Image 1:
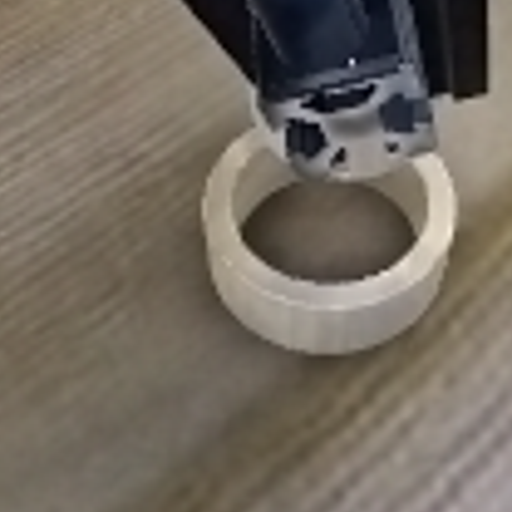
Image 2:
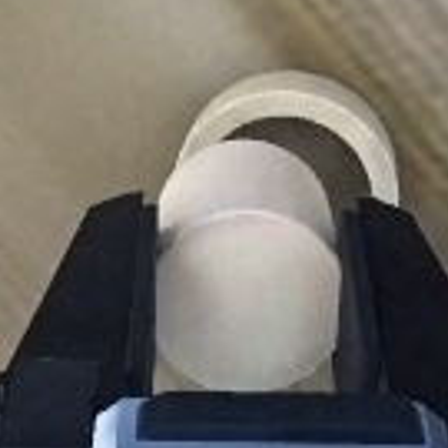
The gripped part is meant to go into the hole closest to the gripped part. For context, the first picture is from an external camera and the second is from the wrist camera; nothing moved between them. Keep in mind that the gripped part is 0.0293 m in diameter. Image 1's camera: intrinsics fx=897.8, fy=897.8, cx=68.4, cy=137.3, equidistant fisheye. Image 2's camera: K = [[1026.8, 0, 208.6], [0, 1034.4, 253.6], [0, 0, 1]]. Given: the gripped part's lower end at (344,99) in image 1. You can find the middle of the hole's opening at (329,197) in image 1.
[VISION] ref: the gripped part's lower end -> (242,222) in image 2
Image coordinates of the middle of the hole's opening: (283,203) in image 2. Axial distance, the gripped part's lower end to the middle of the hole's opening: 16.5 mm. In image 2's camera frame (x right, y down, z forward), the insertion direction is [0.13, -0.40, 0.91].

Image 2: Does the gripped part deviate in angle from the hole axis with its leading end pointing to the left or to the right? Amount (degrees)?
7° left
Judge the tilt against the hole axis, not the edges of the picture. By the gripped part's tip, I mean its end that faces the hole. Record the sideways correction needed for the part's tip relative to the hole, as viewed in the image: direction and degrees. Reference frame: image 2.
Right, 7°
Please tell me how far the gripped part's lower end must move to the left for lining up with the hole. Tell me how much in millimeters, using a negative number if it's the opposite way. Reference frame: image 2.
-6
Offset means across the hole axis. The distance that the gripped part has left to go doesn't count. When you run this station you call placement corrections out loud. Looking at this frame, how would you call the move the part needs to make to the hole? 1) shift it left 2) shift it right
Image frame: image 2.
2
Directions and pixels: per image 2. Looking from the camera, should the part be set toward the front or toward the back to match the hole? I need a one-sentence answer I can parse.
It should be set toward the back.
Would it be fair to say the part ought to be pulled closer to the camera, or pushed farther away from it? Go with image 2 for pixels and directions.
pushed
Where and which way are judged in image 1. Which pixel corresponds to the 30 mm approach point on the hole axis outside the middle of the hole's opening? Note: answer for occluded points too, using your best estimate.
(333,62)
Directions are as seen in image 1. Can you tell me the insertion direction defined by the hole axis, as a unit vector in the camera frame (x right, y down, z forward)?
[0.20, 0.67, 0.72]
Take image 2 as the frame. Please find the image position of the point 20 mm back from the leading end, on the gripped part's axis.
(245,273)
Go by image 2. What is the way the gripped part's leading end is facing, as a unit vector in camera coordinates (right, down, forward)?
[0.01, -0.41, 0.91]
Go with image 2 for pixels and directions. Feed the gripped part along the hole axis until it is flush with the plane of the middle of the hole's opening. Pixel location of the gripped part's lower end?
(251,188)
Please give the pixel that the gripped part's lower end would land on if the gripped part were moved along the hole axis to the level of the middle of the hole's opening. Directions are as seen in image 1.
(342,169)
